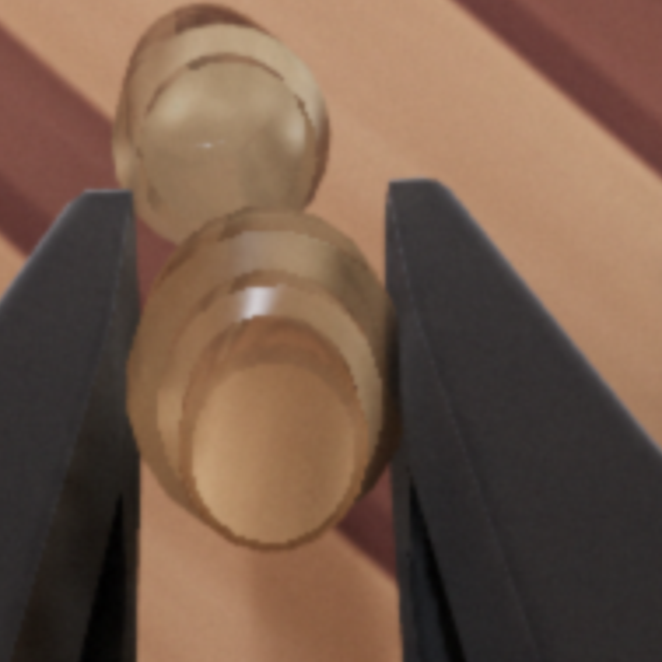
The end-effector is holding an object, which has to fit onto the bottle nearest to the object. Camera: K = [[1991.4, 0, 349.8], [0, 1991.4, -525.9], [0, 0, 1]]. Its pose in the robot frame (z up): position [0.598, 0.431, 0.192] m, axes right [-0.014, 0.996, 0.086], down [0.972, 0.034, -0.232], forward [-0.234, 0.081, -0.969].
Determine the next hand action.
Swing the object's tail end 2° to the right, pivoting on its leading end. Shift the object 2 mm to the left and 9 mm toward the top of the picture. Then push it straight on.

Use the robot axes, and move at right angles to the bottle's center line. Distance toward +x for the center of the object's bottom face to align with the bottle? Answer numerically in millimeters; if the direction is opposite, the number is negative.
-9

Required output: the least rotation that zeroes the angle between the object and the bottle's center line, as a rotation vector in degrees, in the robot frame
[-2, 2, 0]

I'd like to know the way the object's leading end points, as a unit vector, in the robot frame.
[0.03, 0.04, -1.00]

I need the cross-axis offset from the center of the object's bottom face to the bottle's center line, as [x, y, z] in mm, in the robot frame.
[-9.2, -2.3, 0.0]
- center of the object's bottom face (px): (266, 339)
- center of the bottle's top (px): (227, 154)
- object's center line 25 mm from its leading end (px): (271, 432)
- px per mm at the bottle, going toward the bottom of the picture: 17.9
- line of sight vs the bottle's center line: 6°
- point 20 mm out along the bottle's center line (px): (238, 195)
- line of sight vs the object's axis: 8°

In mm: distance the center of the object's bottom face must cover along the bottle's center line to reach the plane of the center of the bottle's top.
Can't tell exactly from nearly end-on: probably 0 to 12 mm. A look from the side would help.
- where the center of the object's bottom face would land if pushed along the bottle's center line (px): (262, 323)
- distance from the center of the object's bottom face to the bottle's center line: 9 mm
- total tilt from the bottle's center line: 3°
